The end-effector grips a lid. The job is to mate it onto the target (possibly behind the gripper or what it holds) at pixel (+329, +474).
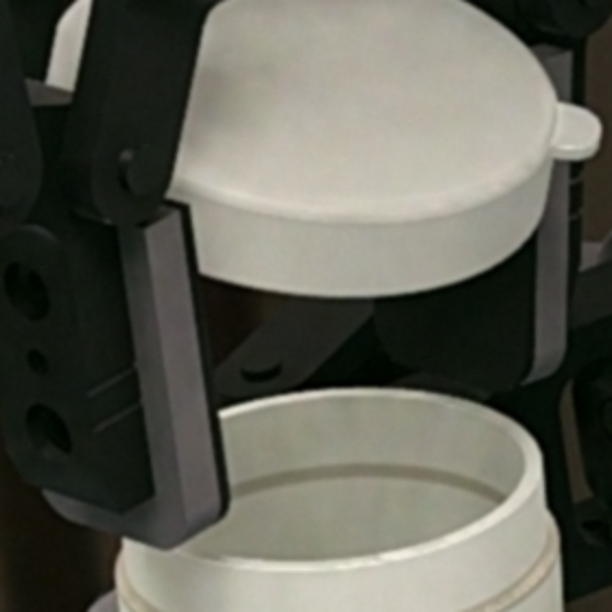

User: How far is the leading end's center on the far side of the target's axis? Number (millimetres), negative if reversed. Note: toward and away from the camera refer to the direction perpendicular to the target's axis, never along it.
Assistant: 0.2
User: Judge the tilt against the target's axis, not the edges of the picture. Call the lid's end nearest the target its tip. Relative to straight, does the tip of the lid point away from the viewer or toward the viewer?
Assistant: away
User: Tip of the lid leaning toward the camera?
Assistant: No
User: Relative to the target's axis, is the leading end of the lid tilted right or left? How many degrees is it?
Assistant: 12.8° left
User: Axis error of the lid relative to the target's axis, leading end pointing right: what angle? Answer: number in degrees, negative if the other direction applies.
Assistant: -12.8
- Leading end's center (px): [293, 160]
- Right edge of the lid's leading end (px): [544, 183]
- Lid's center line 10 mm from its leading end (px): [306, 77]
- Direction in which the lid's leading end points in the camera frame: [-0.14, 0.82, 0.55]
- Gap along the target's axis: 36.0 mm
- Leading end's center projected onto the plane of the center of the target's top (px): [324, 473]
